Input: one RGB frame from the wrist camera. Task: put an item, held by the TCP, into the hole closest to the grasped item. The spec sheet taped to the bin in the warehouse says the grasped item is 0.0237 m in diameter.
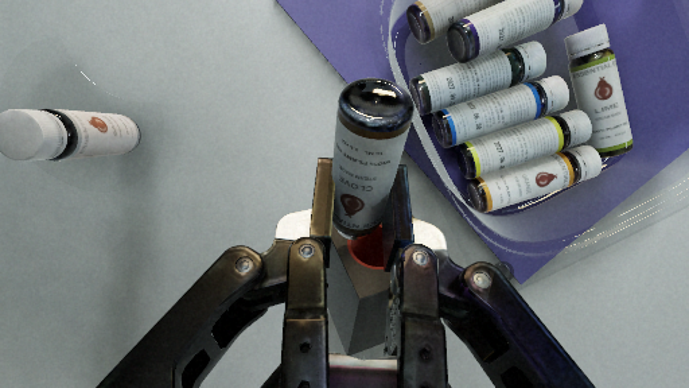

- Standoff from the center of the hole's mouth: 13.8 mm
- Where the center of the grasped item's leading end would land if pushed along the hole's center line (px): (350, 243)
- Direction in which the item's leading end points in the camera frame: [-0.08, 0.61, 0.78]
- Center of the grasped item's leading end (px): (353, 224)
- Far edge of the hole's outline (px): (378, 226)
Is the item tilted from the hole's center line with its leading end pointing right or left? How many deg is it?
Left, 1°
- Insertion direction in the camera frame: [-0.08, 0.71, 0.70]
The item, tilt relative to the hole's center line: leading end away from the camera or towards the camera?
Away
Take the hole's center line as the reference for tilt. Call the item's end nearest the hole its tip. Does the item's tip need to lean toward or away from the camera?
It needs to lean toward the camera.
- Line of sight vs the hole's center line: 39°
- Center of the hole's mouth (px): (375, 245)
